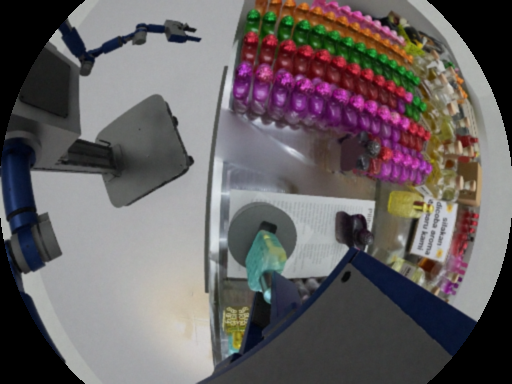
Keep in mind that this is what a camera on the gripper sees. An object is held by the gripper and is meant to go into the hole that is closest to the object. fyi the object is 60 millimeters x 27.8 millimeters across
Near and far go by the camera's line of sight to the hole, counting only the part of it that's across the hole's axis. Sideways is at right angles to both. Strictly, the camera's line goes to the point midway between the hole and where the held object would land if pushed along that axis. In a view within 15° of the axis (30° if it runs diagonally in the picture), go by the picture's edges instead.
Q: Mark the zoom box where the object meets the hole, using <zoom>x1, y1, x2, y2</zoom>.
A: <zoom>200, 190, 310, 300</zoom>
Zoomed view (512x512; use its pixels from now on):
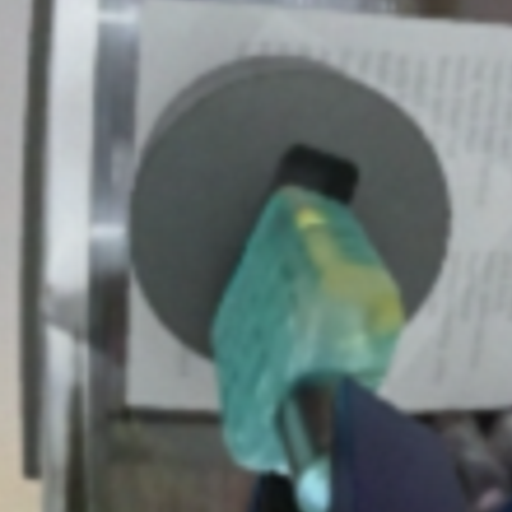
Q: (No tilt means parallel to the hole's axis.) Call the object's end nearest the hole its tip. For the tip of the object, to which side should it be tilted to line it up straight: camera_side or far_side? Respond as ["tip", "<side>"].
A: ["tip", "far_side"]
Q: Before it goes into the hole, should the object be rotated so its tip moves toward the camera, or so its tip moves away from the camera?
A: It should be rotated so its tip moves away from the camera.
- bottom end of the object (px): (279, 274)
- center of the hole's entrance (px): (293, 233)
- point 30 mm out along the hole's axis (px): (306, 263)
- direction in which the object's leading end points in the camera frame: [-0.11, -0.12, 0.99]
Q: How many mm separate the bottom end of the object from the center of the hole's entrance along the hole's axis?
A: Hard to tell at this size: about 2 to 31 mm. A closer look would help.
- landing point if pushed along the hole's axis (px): (272, 252)
